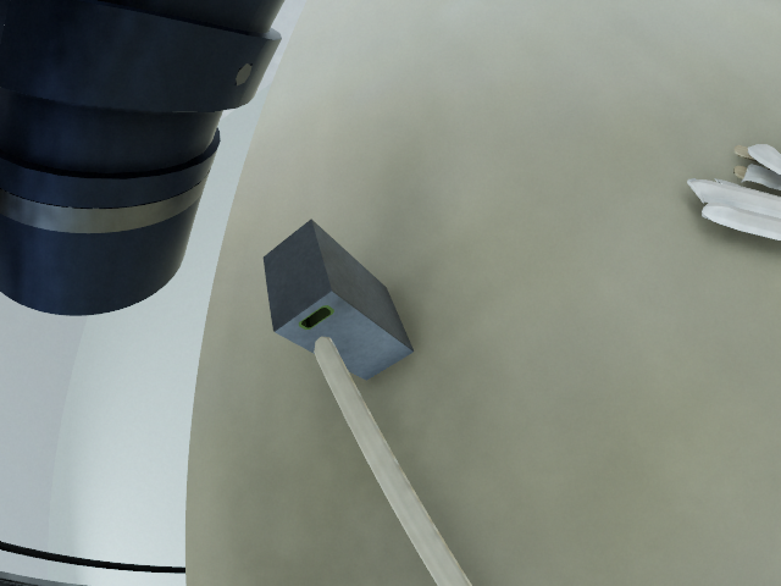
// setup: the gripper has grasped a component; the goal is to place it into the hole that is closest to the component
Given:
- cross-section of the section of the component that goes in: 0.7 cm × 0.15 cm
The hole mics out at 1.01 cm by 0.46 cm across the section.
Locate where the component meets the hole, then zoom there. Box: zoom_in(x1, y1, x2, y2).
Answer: zoom_in(220, 270, 420, 470)
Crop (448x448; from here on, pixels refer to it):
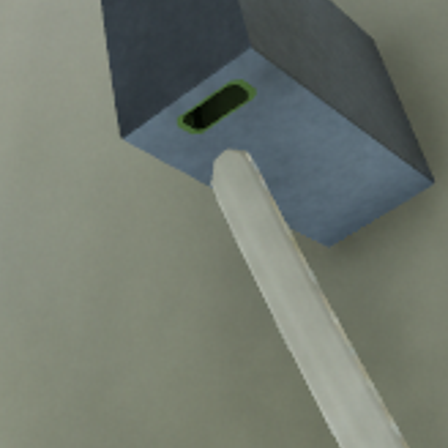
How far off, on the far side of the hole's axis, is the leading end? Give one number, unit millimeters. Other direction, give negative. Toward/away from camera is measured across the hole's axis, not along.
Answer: -3.2
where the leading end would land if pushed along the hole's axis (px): [208, 94]
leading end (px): [223, 156]
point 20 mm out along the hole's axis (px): [247, 227]
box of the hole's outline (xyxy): [183, 84, 248, 130]
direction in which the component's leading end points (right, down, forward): [-0.46, -0.67, 0.59]
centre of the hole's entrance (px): [216, 107]
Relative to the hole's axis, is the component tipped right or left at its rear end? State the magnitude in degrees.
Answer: right, 9.3°
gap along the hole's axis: 10.8 mm
